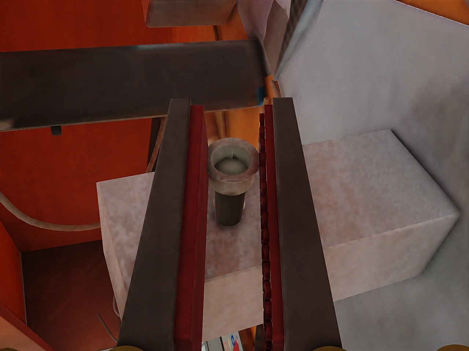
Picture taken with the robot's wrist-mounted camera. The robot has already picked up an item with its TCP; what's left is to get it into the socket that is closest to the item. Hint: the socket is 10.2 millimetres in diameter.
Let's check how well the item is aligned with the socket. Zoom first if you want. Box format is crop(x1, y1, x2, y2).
crop(120, 120, 290, 290)
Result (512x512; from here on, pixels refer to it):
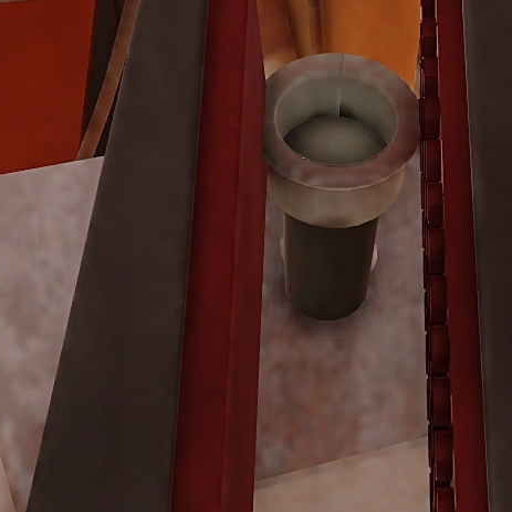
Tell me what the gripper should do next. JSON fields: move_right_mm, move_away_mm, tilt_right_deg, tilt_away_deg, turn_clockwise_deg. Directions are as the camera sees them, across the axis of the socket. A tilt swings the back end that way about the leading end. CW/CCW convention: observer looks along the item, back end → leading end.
{"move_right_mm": -0.4, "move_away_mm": 6.8, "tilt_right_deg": 4, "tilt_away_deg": 7, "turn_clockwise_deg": 0}
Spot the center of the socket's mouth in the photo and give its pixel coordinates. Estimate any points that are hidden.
(328, 249)
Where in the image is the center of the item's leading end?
(326, 289)
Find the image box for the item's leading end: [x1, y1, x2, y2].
[285, 255, 366, 323]
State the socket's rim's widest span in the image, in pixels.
97 px
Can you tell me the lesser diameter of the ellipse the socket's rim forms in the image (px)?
72 px
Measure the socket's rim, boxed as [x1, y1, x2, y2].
[280, 213, 377, 286]
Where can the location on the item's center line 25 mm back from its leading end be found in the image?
(335, 132)
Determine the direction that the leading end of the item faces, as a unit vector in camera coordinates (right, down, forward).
[-0.04, 0.61, 0.79]
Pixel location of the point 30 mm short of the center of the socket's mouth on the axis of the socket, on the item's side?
(366, 31)
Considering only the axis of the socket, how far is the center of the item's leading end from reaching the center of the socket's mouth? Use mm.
1.6 mm
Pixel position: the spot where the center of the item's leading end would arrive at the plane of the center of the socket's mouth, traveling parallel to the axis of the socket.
(324, 299)
